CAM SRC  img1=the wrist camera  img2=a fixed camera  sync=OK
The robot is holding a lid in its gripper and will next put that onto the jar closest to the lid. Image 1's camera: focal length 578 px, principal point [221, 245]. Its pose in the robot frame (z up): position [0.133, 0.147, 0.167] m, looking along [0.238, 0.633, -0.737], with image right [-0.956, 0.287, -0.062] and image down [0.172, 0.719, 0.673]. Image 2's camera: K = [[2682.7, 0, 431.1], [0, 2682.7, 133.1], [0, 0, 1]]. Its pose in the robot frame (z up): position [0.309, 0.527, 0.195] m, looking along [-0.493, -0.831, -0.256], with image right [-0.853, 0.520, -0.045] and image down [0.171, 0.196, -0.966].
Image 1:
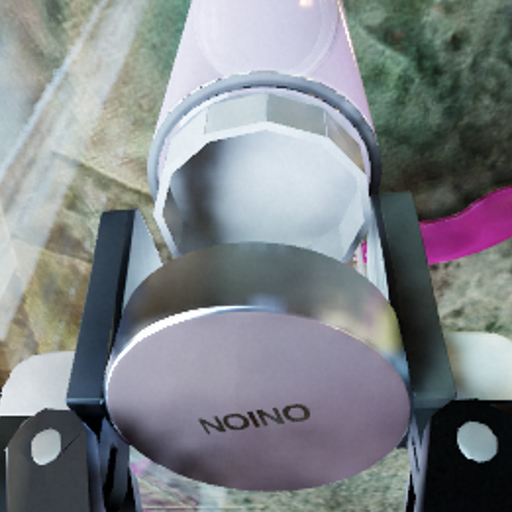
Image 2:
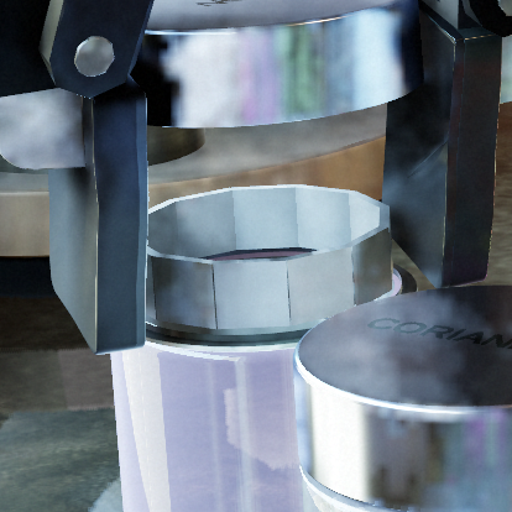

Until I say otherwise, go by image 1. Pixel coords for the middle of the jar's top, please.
[262, 217]
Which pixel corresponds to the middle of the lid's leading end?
[257, 347]
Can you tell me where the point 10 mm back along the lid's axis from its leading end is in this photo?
[255, 401]
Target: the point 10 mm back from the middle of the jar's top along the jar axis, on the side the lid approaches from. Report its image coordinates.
[261, 257]
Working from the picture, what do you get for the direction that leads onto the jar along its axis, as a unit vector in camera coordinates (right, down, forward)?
[0.06, -0.67, 0.74]
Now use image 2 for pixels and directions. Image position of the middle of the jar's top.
[257, 222]
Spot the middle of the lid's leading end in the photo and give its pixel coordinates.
[261, 91]
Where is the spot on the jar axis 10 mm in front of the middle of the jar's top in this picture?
[253, 152]
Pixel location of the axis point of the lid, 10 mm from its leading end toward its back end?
[254, 17]
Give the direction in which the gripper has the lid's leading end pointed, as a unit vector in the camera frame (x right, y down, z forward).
[0.07, 0.97, 0.21]
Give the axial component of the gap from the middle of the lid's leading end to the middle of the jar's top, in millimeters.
20.7 mm
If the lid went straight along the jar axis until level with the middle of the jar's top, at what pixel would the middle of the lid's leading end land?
[270, 240]
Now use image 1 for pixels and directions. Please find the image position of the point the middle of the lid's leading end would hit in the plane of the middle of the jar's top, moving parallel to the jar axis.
[259, 257]
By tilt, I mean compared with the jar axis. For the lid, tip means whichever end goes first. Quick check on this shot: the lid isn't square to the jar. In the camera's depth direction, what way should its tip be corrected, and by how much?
Toward the camera, 3°
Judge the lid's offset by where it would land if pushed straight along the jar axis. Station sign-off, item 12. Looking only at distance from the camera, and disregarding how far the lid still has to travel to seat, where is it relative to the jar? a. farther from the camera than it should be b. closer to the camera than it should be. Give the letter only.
a
